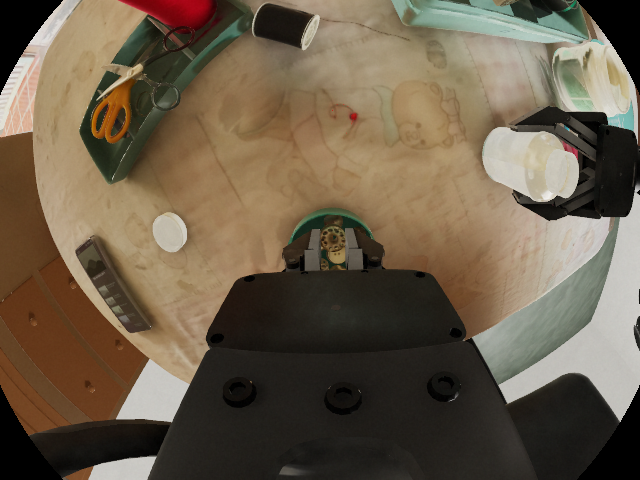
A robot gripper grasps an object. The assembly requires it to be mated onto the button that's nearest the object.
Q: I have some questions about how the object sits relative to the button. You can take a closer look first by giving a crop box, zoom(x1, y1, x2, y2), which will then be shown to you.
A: zoom(280, 180, 380, 280)
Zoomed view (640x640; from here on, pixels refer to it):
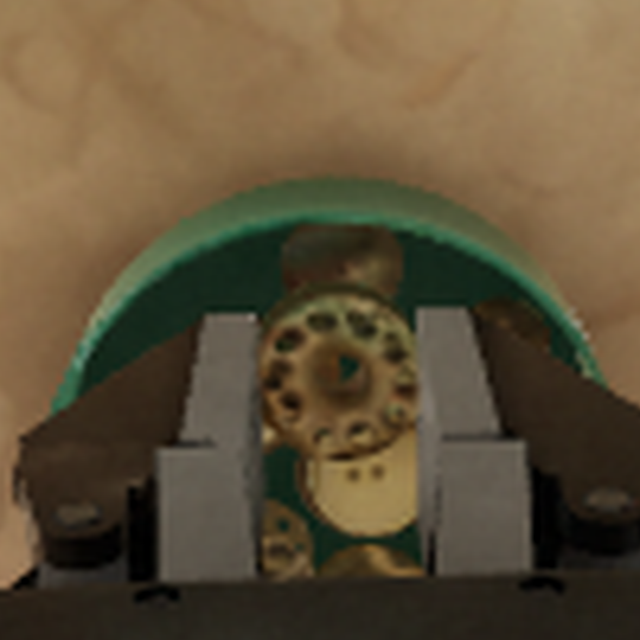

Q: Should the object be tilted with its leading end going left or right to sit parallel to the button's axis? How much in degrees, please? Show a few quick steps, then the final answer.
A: Leading end at (335, 359)
10 mm back along its center line: (336, 380)
If it were straight, that would be at (337, 392)
The difference has a component of 0.6 px left
At about 8.46 px/mm, that's 0.6 / 8.46 = 0.1 mm
Its back end leans asin(0.1 / 10) = 1° that way, so its leading end points right
=> 1 deg left

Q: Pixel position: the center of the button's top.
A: (342, 269)

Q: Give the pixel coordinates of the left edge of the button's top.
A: (280, 274)

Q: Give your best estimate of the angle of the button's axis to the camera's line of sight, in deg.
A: 20

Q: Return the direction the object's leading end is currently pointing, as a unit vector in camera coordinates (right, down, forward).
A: [0.04, -0.26, 0.96]

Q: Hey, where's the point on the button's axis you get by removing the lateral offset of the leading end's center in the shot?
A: (351, 363)
